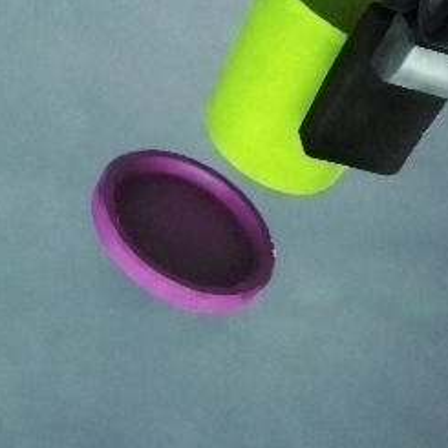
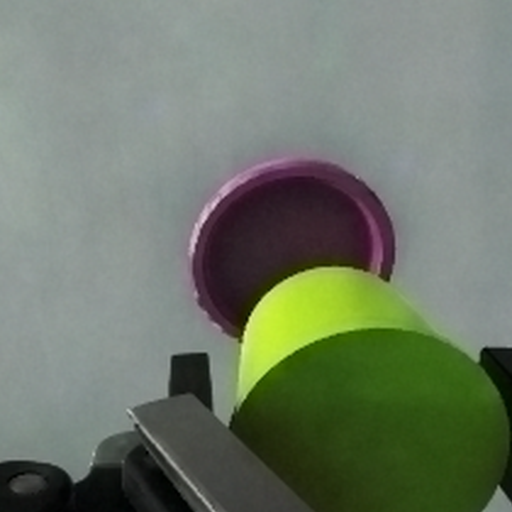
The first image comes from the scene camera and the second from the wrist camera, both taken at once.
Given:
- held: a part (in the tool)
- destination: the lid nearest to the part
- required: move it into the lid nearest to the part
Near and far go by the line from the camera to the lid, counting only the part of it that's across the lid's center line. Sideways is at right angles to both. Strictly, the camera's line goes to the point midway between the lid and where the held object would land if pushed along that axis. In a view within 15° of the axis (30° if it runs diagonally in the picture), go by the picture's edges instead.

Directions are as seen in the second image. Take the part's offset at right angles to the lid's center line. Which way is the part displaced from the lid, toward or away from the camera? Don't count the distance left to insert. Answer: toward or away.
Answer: away
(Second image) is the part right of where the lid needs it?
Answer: yes
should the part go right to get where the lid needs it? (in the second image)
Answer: no
